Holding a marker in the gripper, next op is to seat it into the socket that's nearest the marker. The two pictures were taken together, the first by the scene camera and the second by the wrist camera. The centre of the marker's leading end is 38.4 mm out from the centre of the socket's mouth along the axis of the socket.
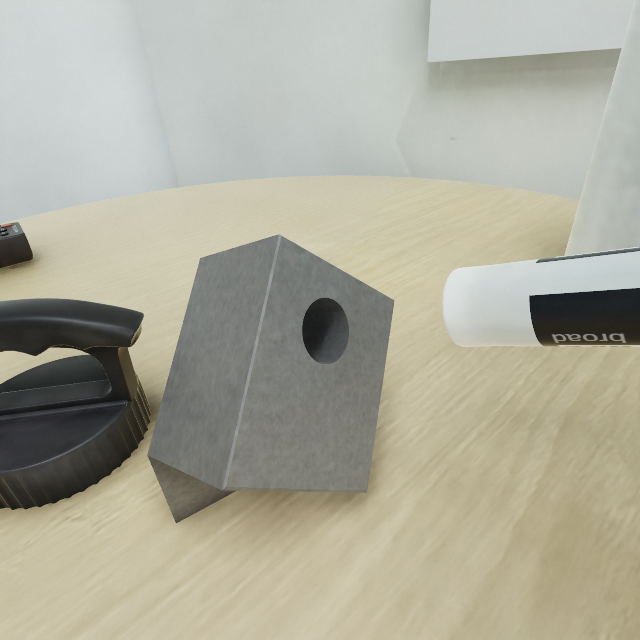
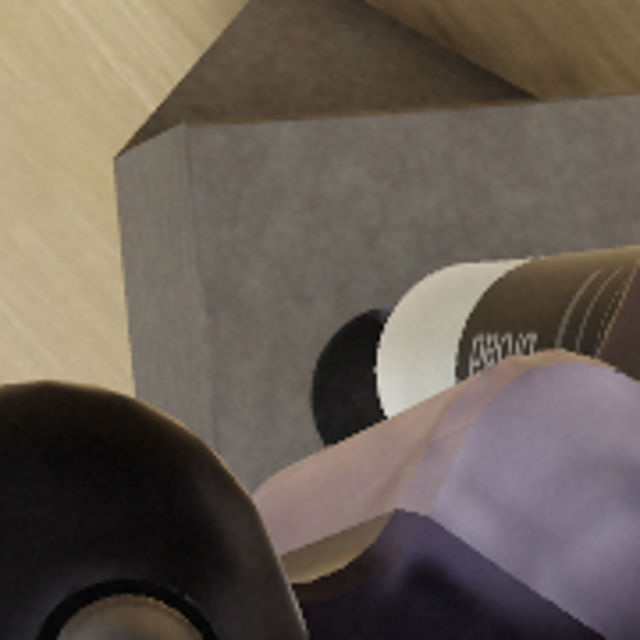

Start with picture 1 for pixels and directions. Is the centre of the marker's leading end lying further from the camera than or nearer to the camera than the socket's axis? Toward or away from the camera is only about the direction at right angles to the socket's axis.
Further
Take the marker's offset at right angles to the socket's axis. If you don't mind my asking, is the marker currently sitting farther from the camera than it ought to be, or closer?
farther
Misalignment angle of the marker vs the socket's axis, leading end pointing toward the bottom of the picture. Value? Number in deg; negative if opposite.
0
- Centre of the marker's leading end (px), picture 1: (460, 307)
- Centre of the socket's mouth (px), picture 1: (326, 331)
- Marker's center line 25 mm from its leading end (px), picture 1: (585, 300)
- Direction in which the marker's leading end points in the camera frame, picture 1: [-0.70, 0.04, 0.71]
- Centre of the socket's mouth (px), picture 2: (400, 396)
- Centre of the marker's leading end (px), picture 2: (478, 369)
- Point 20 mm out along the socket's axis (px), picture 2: (469, 401)
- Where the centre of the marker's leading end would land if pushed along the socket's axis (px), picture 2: (343, 365)
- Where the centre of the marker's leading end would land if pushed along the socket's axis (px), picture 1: (339, 315)
